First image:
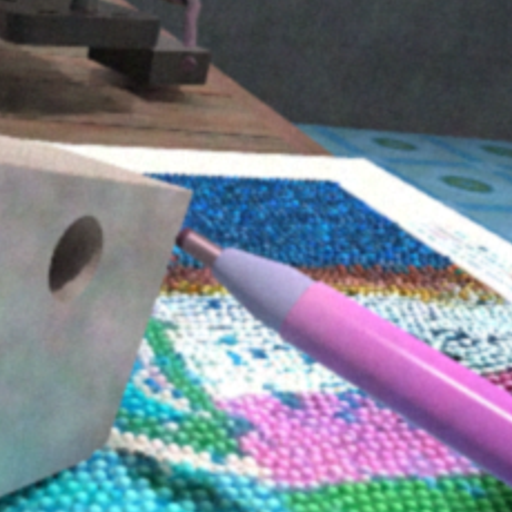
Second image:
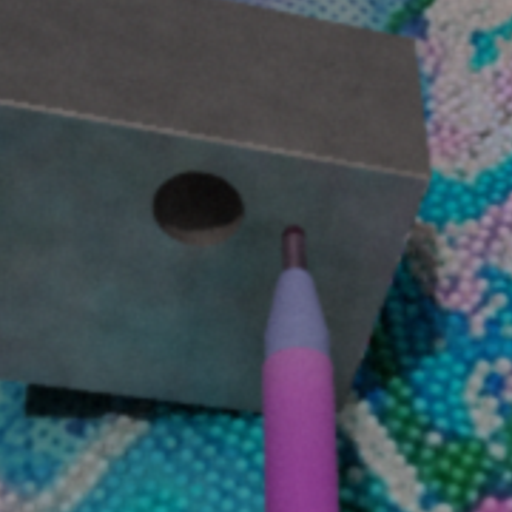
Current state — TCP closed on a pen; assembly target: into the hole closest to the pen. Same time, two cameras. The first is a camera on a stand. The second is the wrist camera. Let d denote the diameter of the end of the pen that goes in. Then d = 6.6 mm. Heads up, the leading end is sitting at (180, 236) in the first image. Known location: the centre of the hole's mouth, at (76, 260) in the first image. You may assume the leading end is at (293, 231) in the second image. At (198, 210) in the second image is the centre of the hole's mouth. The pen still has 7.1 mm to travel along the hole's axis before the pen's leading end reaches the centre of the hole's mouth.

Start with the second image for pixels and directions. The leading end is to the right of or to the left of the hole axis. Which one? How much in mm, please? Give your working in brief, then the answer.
Leading end at (293, 231), hole at (198, 210)
Gap along the axis ≈ 7.1 mm
Pushed straight in, it lands at (292, 186)
Its miss has a component of 93.8 px right
Scale that way ≈ 9.06 px/mm
Offset = 93.8 / 9.06 = 10.4 mm
Answer: right, 10.4 mm

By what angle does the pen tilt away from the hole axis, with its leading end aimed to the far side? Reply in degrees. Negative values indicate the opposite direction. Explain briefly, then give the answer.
If it were straight, the pen would be seen about 41° from end-on
It's seen about 52° from end-on
Its tail end leans 52 - 41 = 11° to the far side, so its leading end points to the near side
Answer: -11

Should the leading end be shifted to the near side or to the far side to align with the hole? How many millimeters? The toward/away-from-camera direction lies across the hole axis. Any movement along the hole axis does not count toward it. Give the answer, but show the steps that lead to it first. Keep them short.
The second image: leading end at (293, 231), hole at (198, 210)
The first image: leading end at (180, 236), hole at (76, 260)
Let g be the gap along the axis, d the offset away from the second image's camera, and s the offset to the right in the second image
s ≈ 10.4 mm
In the second image it looks 1.5 mm out along the axis: 0.64 g + 0.76 d - 0.05 s = 1.5
In the first image it looks -7.1 mm across the axis (down is positive): 0.92 d - 0.39 s = -7.1
Solving: g = 7.1 mm, d = -3.3 mm
Answer: far side, 3.3 mm
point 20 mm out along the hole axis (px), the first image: (229, 324)
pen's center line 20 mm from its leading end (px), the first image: (326, 326)
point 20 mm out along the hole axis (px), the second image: (195, 343)
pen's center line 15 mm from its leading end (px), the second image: (297, 353)
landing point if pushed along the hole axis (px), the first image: (131, 218)

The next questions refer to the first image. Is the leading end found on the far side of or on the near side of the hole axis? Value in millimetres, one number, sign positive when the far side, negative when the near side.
8.6
